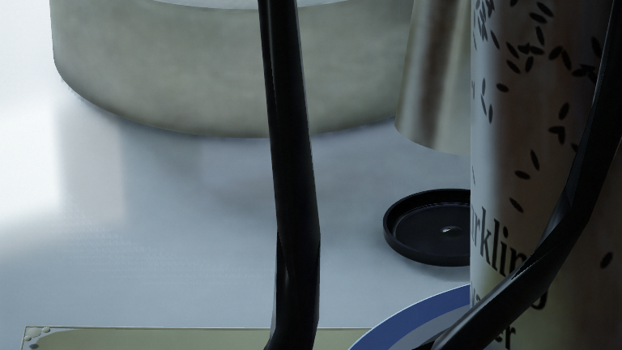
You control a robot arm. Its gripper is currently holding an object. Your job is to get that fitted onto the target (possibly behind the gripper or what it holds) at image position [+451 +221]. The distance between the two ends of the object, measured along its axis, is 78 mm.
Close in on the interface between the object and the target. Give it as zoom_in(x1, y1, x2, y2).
zoom_in(330, 50, 580, 300)
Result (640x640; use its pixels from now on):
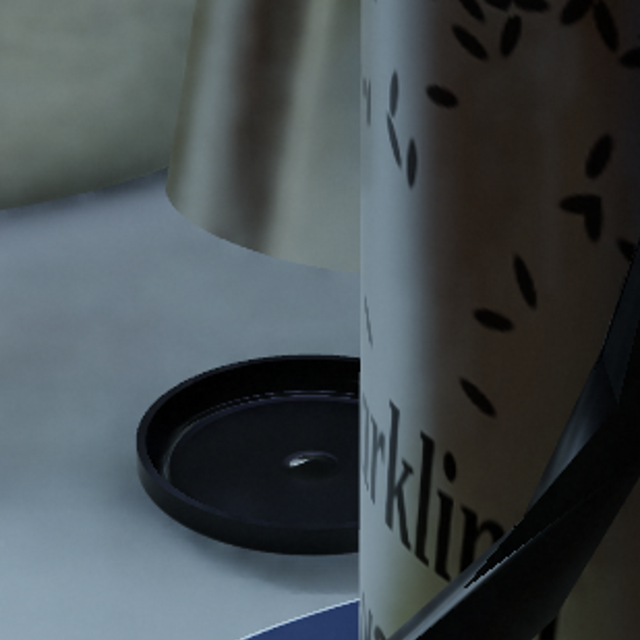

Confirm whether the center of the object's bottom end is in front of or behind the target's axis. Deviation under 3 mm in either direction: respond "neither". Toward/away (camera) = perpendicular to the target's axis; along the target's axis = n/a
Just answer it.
neither

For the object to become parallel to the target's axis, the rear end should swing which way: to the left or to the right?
Left

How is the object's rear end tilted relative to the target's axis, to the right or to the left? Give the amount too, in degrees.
9.0° right

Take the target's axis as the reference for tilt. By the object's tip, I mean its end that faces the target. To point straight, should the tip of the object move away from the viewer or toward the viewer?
away

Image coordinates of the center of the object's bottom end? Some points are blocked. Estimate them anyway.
(335, 213)

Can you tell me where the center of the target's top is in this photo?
(311, 438)

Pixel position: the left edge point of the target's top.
(134, 438)

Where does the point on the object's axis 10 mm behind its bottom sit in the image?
(353, 110)

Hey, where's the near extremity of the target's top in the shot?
(311, 528)

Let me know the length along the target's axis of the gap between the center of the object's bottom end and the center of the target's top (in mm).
23

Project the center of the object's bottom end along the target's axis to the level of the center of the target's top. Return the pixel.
(335, 428)

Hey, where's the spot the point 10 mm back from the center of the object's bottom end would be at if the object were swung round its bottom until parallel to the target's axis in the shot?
(336, 115)
